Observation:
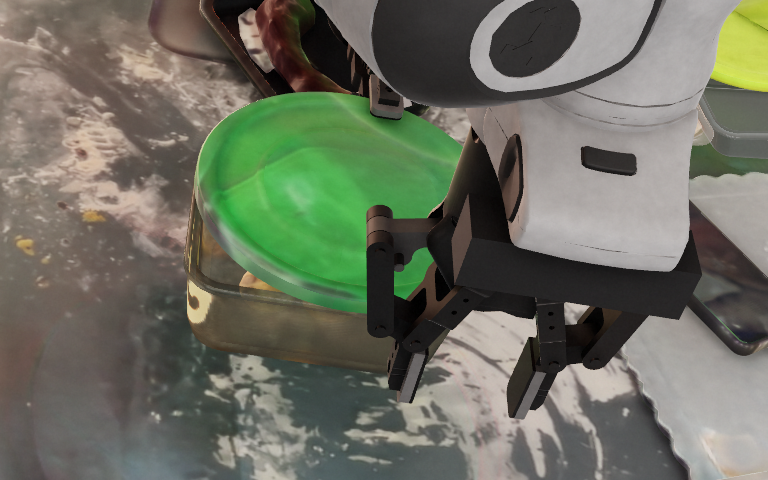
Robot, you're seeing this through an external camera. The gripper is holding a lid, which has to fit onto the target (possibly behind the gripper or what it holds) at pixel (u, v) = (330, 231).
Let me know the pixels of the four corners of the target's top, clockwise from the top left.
(198, 140), (461, 185), (471, 328), (180, 284)
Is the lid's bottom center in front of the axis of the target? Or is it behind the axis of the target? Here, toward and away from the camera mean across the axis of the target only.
behind
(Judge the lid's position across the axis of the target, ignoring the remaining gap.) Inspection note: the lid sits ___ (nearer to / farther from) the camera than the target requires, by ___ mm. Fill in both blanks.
Farther from, 13.2 mm
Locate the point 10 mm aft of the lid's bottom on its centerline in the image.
(351, 189)
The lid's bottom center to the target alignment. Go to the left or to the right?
left
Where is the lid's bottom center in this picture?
(348, 201)
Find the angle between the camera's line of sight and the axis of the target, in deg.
48°
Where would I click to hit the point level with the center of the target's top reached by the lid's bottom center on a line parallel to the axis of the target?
(343, 220)
